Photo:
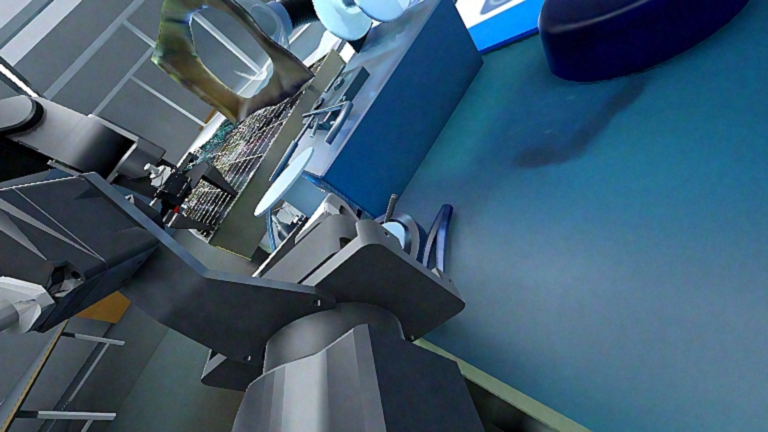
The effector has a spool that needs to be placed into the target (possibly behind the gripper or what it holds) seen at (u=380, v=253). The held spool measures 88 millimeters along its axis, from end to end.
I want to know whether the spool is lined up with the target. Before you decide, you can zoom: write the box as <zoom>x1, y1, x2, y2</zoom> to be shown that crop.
<zoom>220, 80, 460, 320</zoom>
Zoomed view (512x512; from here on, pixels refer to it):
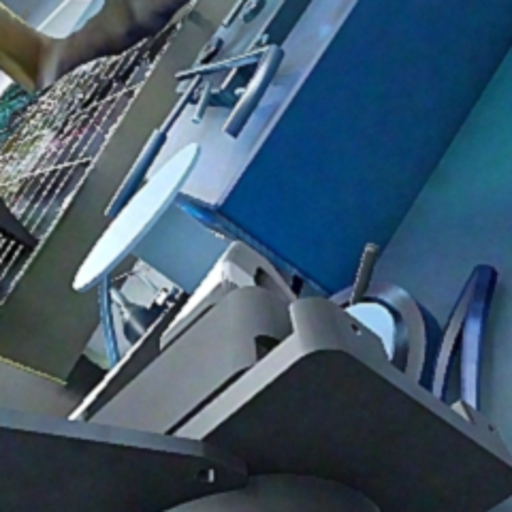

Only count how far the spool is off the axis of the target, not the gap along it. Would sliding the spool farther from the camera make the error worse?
No

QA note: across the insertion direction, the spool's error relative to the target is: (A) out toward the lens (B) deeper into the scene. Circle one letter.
A

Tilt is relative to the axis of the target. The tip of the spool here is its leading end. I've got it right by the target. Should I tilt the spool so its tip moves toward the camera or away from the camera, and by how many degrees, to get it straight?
Tip away from the camera, 9°

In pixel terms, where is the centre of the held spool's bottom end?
[336, 367]

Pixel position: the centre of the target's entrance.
[341, 369]

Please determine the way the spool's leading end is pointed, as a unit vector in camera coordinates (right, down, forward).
[0.67, 0.58, 0.46]

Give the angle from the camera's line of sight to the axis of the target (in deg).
49°

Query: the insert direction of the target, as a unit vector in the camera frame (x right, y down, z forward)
[0.63, 0.48, 0.61]

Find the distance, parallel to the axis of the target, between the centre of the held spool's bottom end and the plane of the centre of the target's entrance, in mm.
7.6 mm

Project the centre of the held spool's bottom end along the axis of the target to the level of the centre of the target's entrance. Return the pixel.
[350, 375]
